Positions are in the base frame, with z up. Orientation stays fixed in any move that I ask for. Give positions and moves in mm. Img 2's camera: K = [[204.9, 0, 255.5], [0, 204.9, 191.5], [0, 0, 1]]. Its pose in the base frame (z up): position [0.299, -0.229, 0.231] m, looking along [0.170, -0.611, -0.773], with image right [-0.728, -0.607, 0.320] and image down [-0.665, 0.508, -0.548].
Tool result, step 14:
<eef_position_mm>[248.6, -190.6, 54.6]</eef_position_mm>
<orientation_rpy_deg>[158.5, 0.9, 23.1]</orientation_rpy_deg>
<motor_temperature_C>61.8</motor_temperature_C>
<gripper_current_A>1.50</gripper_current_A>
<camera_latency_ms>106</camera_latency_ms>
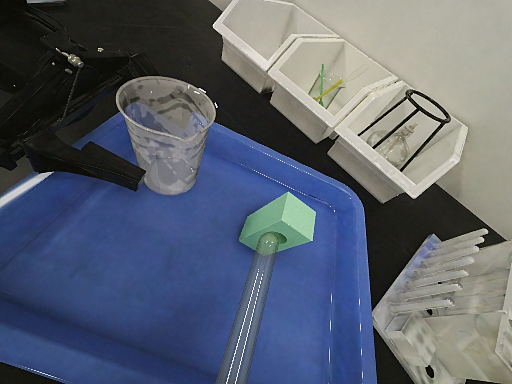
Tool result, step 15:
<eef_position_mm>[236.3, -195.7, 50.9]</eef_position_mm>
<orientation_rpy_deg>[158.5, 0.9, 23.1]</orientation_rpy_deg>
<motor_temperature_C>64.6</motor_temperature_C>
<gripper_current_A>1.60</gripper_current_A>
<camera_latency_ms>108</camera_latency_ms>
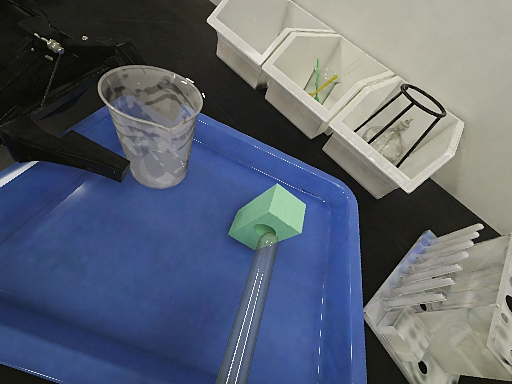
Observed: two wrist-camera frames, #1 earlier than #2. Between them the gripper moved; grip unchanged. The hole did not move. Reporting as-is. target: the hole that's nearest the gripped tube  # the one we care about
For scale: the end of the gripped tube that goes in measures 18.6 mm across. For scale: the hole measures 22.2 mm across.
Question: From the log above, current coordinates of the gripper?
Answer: [236.3, -195.7, 50.9]

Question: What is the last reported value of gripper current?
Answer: 1.60 A

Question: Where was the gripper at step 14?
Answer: [248.6, -190.6, 54.6]

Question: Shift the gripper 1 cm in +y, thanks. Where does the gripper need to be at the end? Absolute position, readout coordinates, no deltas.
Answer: [236.3, -185.7, 50.9]
